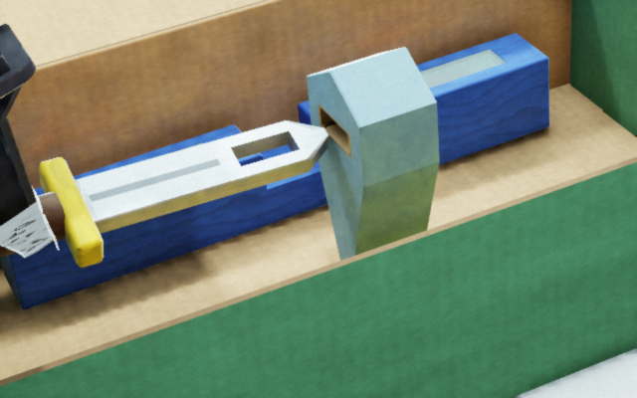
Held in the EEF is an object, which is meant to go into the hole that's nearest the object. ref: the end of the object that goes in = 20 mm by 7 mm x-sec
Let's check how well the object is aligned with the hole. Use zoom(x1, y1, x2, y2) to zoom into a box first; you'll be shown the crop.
zoom(100, 10, 400, 310)
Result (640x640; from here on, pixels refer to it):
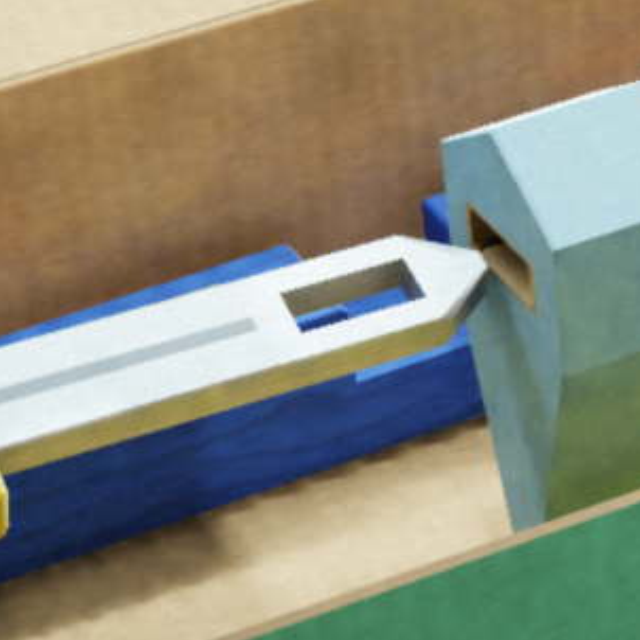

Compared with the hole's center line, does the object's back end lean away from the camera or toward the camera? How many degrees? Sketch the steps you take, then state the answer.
Leading end at [483, 271]
50 mm back along its center line: [194, 355]
If it were straight, that would be at [196, 365]
The difference has a component of 0.9 px toward the camera
At about 1.61 px/mm, that's 0.9 / 1.61 = 0.6 mm
Its back end leans asin(0.6 / 50) = 1° that way, so its leading end points away from the camera
=> Toward, 1°

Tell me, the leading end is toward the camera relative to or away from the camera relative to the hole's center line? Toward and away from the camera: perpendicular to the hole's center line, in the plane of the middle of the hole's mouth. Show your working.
Leading end at [483, 271], hole at [500, 257]
Gap along the axis ≈ 0.9 mm
Pushed straight in, it lands at [489, 270]
Its miss has a component of 14.7 px away from the camera
Scale that way ≈ 2.14 px/mm
Offset = 14.7 / 2.14 = 6.9 mm
=> Away

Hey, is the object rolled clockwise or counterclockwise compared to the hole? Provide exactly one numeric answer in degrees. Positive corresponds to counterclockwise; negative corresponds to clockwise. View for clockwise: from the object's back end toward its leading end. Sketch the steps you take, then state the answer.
Across its leading end, its midline runs from [475, 258] to [492, 285]
Matched to the hole, that would run from [475, 263] to [492, 280]
So it's rolled about 18° clockwise
=> -18

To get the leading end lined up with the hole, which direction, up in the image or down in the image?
Up

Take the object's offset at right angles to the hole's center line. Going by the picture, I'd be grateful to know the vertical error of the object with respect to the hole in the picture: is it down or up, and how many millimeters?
Down, 1.4 mm

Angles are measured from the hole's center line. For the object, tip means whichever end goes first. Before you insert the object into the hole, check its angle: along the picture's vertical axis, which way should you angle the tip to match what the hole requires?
Up

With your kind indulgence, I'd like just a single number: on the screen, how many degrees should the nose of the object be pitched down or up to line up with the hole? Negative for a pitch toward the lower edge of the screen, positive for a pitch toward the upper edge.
+2°

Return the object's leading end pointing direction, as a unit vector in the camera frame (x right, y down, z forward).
[0.90, -0.27, 0.33]

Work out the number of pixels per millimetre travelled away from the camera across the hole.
2.2

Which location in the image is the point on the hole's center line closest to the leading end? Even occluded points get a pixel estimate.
[495, 258]

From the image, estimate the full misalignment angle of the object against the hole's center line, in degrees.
2°
